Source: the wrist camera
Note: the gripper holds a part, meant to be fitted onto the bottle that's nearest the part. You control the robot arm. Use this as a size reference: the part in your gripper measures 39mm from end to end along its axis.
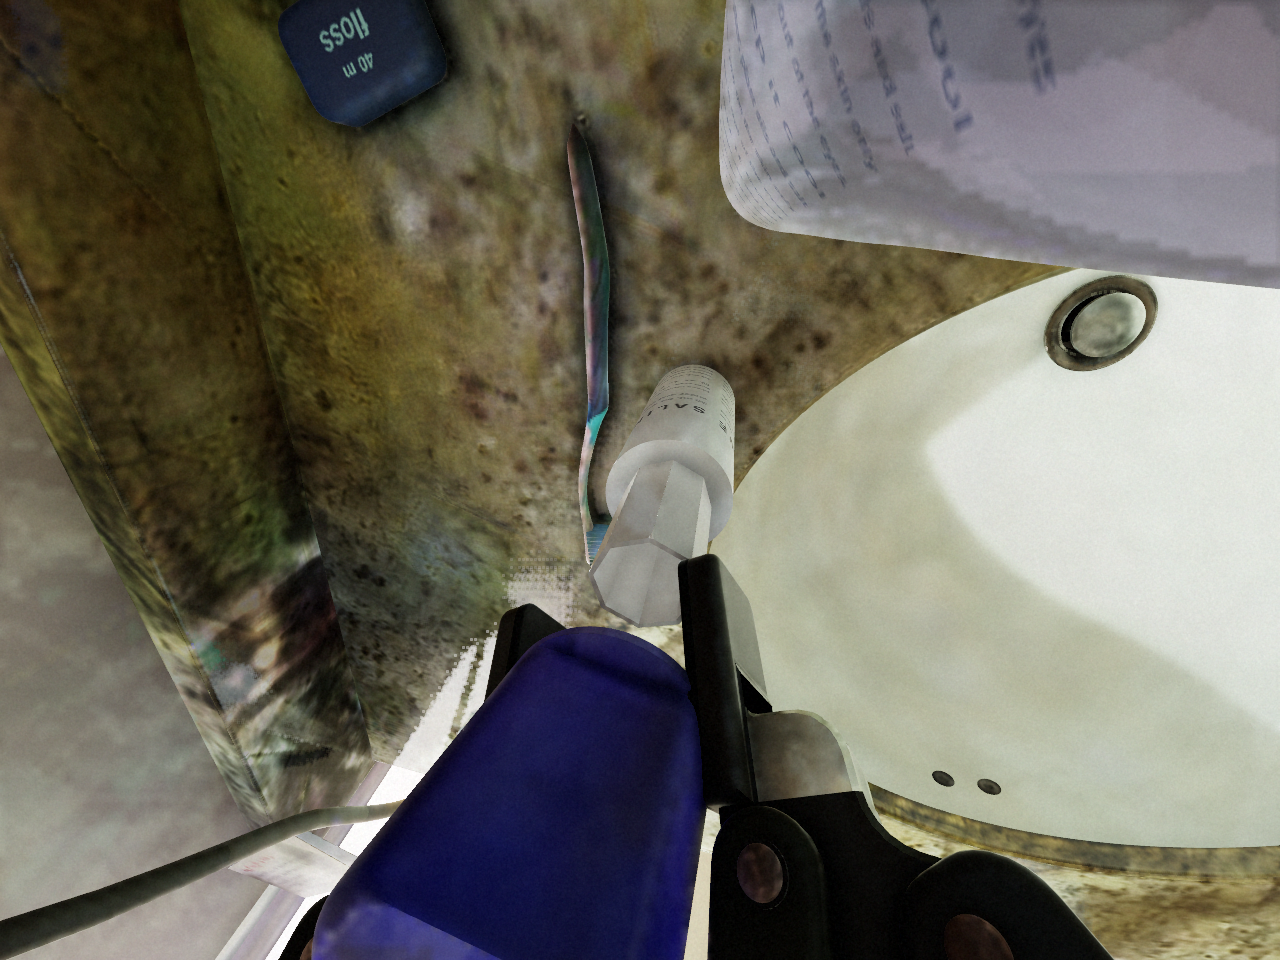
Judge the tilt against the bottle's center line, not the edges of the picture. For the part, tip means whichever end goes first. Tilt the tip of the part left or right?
Left
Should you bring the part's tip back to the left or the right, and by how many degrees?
The left, 7°
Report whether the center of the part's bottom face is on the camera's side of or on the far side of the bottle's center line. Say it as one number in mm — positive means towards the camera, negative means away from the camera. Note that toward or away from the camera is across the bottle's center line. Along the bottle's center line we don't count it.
-7
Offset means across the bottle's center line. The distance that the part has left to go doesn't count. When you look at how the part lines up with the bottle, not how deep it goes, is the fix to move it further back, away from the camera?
No
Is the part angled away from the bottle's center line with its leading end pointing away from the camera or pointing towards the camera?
away
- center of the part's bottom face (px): [605, 725]
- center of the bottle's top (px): [643, 585]
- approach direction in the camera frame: [0.18, -0.45, 0.87]
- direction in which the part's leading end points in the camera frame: [0.24, -0.21, 0.95]
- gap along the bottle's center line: 27 mm
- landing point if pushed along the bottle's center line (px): [637, 608]
